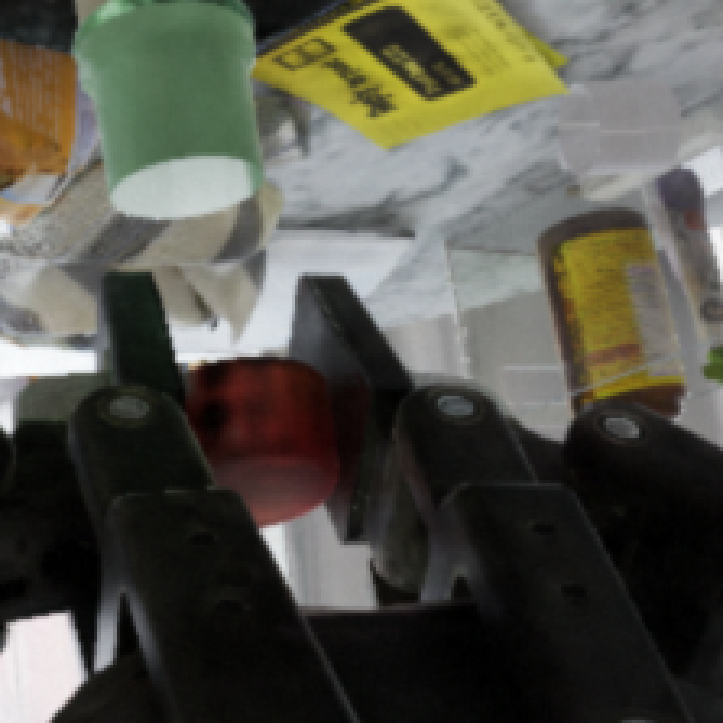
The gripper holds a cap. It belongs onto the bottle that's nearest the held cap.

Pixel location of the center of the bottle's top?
[187, 189]
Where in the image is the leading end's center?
[237, 403]
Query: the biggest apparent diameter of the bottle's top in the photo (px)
158 px
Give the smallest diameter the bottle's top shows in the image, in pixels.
60 px
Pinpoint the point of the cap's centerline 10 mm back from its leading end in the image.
[246, 472]
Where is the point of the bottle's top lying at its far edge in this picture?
[191, 217]
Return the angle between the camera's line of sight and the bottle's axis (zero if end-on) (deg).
68°
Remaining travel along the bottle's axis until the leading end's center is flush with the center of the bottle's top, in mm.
30.4 mm
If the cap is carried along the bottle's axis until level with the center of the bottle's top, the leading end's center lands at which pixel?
[205, 186]
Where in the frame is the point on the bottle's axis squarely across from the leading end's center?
[217, 406]
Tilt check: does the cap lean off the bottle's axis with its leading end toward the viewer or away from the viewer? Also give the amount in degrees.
Away, 17°
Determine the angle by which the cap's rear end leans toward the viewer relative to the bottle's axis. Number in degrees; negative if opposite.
17
